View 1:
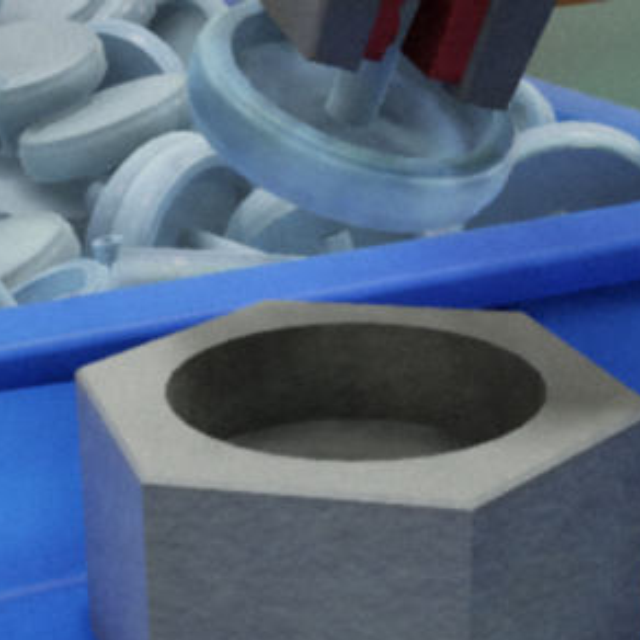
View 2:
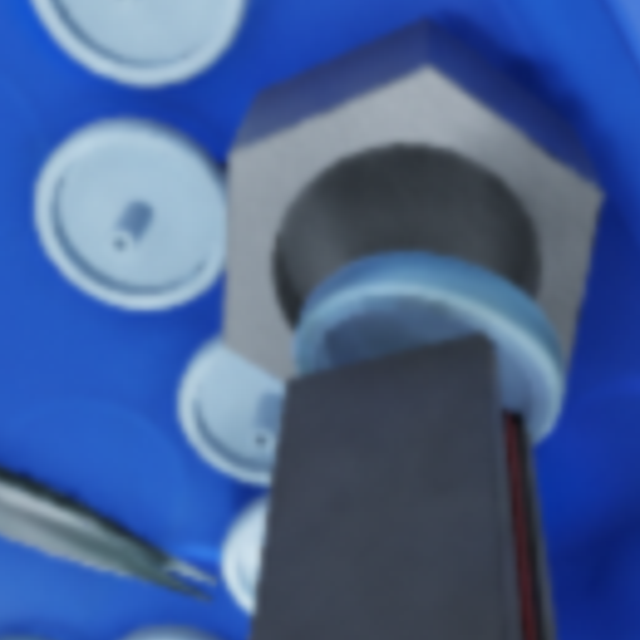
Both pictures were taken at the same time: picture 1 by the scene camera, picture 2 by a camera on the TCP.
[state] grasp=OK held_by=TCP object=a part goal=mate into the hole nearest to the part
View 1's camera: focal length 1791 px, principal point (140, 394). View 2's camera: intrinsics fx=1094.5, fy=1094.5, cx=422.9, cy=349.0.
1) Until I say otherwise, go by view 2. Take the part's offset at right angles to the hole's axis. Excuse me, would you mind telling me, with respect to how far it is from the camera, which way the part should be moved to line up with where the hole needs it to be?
Farther from the camera
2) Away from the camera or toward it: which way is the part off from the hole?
toward
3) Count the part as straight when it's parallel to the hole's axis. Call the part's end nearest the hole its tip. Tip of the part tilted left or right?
Right
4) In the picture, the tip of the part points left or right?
right
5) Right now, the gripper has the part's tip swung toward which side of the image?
Right
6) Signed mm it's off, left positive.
-3 mm
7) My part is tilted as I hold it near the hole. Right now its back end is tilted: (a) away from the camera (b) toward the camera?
a
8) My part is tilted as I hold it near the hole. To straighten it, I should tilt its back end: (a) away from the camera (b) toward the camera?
b
